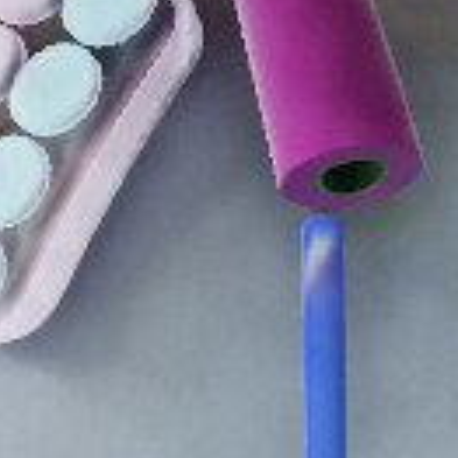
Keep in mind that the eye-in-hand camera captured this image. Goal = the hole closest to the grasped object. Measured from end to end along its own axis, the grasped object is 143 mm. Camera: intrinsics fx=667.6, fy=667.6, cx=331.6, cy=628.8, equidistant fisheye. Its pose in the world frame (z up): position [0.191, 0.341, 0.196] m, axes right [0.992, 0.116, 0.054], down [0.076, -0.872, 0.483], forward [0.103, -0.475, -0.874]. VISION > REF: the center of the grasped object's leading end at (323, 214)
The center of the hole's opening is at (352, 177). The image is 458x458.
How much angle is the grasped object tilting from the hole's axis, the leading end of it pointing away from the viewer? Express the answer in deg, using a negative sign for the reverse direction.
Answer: -7

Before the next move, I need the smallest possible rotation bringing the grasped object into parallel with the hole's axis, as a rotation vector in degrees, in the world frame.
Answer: [-9, 0, 11]

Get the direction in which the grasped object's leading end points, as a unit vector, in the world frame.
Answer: [-0.12, 0.98, -0.14]
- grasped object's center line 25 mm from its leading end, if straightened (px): (362, 386)
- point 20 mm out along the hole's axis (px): (382, 302)

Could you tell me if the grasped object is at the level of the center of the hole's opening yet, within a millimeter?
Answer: no

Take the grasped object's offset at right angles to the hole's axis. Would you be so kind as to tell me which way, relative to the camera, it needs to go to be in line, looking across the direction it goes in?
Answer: Away from the camera

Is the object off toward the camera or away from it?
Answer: toward

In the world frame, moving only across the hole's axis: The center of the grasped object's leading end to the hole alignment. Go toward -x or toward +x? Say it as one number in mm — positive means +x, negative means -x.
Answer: 5.5
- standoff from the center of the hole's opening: 6.7 mm
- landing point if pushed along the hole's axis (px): (313, 173)

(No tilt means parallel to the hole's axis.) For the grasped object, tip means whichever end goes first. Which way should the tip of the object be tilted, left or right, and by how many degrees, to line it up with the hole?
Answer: Left, 12 degrees
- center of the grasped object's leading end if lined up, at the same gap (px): (362, 217)

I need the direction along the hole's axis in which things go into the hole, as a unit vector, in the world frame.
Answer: [-0.29, 0.91, -0.29]
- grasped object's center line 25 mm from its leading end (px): (325, 392)
